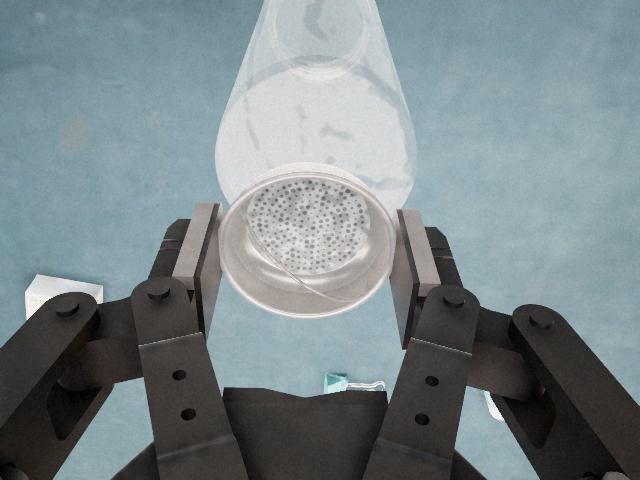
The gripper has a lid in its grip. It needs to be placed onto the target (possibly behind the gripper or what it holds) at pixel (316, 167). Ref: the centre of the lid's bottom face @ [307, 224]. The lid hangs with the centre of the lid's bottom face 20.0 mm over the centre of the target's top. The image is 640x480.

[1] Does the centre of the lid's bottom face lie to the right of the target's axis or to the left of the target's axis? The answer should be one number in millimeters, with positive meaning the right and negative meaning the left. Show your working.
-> Leading end at [307, 224], target at [316, 167]
Gap along the axis ≈ 20.0 mm
Pushed straight on, it lands at [309, 191]
Its miss has a component of 6.2 px to the left
Scale that way ≈ 3.02 px/mm
Offset = 6.2 / 3.02 = 2.1 mm
Answer: -2.1
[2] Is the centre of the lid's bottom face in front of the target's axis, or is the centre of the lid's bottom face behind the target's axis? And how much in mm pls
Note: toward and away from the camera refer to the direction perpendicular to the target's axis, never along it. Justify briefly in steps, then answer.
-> Leading end at [307, 224], target at [316, 167]
Gap along the axis ≈ 20.0 mm
Pushed straight on, it lands at [309, 191]
Its miss has a component of 24.2 px away from the viewer
Scale that way ≈ 2.66 px/mm
Offset = 24.2 / 2.66 = 9.1 mm
Answer: behind, 9.1 mm
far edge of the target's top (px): [313, 249]
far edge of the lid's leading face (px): [306, 278]
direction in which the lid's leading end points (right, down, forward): [-0.01, -0.57, 0.82]
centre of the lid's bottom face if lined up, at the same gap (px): [315, 198]
